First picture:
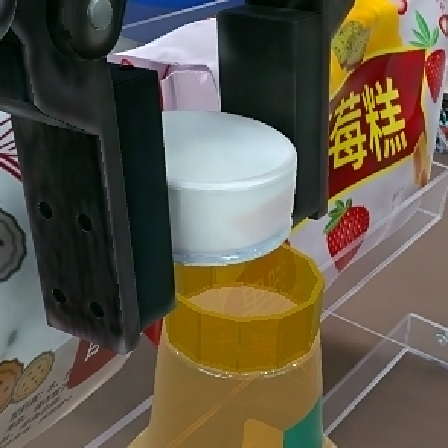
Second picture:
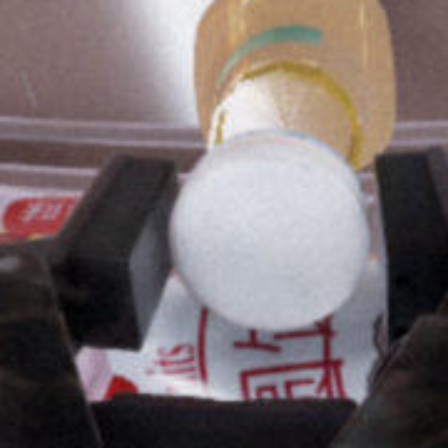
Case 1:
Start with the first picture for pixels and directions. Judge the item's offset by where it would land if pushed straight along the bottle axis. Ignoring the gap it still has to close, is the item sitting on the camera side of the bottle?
No
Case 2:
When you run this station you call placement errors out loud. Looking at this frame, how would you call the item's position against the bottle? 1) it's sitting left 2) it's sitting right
1
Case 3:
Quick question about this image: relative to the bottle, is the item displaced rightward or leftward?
It's displaced leftward.
